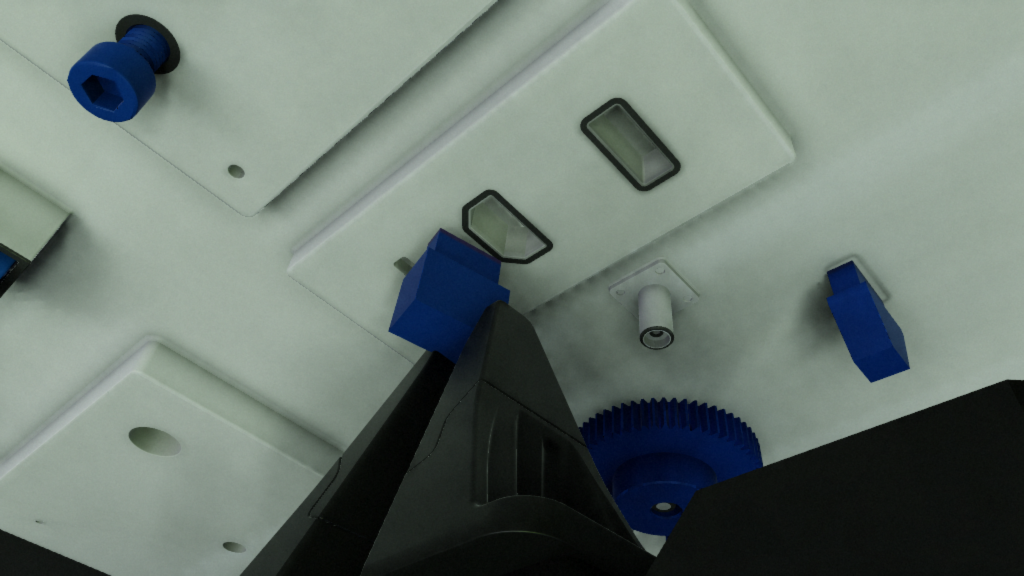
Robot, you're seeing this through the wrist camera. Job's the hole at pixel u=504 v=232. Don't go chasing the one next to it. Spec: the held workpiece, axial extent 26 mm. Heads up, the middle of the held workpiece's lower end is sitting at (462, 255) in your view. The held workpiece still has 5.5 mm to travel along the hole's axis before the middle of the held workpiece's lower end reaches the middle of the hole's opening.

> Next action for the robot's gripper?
Shift the held workpiece 0.86 cm right and 0.45 cm toward the camera. Then slide it straight in.
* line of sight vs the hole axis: 40°
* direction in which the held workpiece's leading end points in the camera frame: [0.09, -0.69, 0.72]
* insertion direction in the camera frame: [0.09, -0.70, 0.71]
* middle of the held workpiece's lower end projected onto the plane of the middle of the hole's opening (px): (466, 239)
